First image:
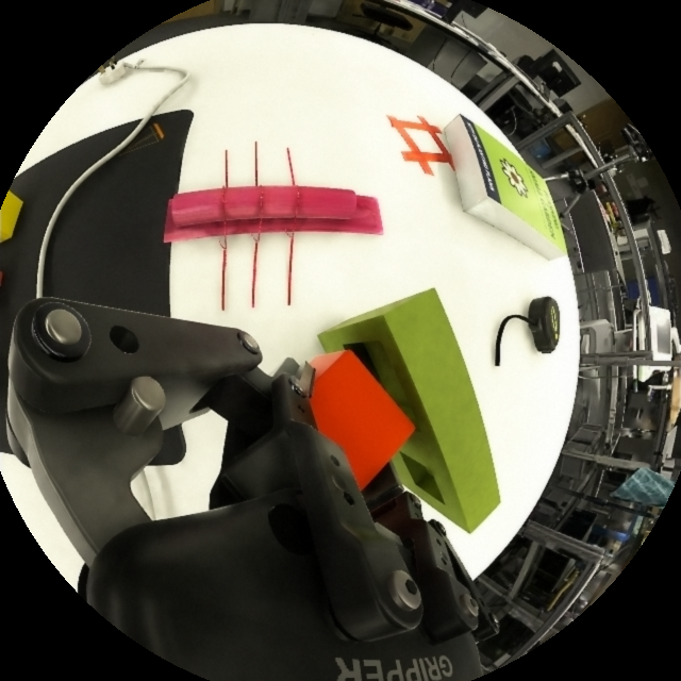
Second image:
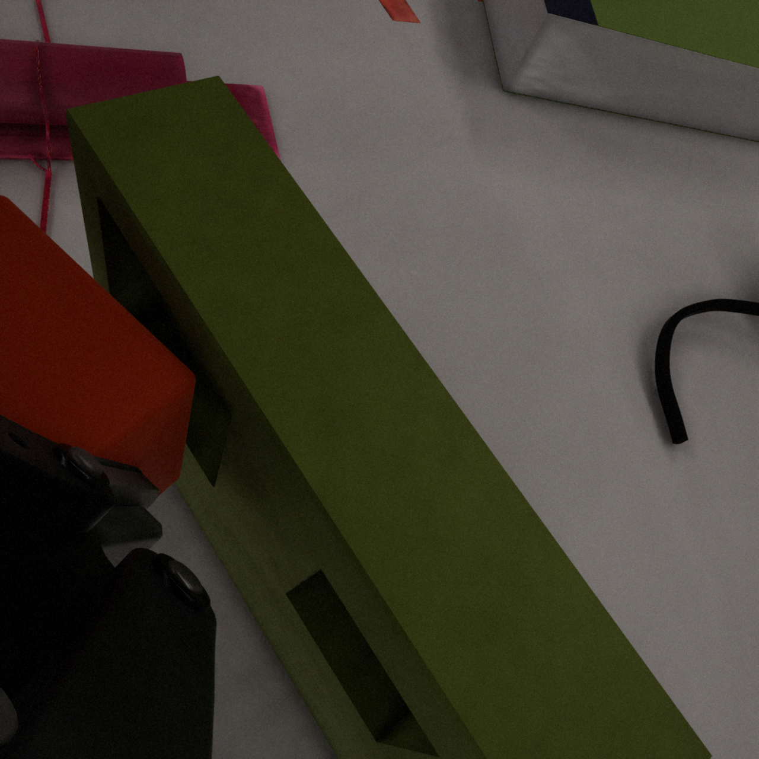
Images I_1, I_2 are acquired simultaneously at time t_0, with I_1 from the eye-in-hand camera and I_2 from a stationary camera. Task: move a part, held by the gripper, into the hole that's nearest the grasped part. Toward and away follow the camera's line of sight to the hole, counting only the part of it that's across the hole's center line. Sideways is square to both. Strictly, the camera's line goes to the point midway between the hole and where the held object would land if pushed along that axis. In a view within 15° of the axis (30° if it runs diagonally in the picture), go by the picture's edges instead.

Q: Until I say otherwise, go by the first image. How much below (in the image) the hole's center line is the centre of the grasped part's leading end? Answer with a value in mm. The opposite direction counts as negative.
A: -2.9

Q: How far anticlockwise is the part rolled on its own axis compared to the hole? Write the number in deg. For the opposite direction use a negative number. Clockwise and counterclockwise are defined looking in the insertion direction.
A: 1

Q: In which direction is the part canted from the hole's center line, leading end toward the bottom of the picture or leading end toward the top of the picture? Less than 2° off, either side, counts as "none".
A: up

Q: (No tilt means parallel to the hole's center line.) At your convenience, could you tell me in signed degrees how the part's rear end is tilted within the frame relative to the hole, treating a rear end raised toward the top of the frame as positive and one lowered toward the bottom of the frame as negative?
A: -14°

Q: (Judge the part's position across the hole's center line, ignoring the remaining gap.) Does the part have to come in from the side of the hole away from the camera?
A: No

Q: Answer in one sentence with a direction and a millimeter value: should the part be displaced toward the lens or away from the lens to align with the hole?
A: It should be displaced 5.5 mm away from the lens.
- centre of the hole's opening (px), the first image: [378, 384]
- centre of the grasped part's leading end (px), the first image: [362, 387]
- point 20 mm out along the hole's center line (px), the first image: [347, 403]
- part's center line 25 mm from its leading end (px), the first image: [328, 423]
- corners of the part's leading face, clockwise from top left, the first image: [317, 354], [350, 347], [418, 428], [369, 412]
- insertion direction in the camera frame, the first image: [0.84, -0.45, 0.30]
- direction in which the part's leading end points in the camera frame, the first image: [0.69, -0.65, 0.33]
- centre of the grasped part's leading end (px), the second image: [105, 351]
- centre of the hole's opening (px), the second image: [162, 358]
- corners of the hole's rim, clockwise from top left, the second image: [95, 191], [234, 409], [214, 489], [113, 324]
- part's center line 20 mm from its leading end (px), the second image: [15, 410]
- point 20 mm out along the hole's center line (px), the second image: [69, 399]
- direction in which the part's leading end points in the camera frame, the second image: [0.60, -0.58, 0.56]
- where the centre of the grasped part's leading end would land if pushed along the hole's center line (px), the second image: [151, 332]
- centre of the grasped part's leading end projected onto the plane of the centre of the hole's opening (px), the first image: [378, 378]
